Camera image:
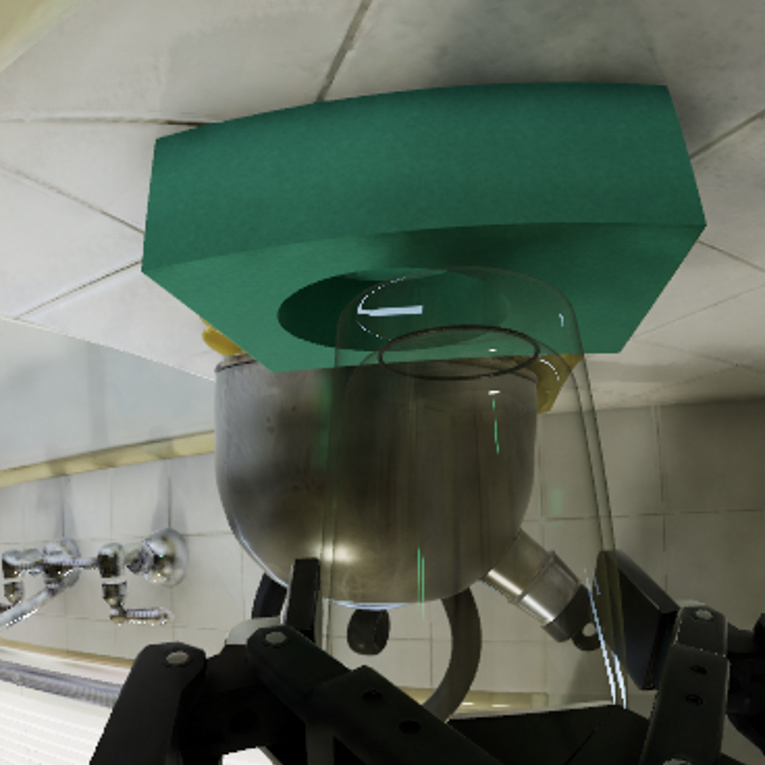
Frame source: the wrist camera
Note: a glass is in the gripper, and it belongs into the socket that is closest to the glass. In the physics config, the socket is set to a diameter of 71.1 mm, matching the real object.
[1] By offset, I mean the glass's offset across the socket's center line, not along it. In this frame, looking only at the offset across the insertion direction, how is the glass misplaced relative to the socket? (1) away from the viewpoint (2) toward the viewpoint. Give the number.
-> 2

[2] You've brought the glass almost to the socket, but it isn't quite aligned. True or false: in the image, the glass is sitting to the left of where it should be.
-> False

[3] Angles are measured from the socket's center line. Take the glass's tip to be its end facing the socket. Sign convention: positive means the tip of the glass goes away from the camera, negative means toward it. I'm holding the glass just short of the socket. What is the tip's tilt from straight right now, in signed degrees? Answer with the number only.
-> 2

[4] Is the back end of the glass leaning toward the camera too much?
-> Yes

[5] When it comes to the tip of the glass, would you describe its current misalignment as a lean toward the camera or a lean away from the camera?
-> Away
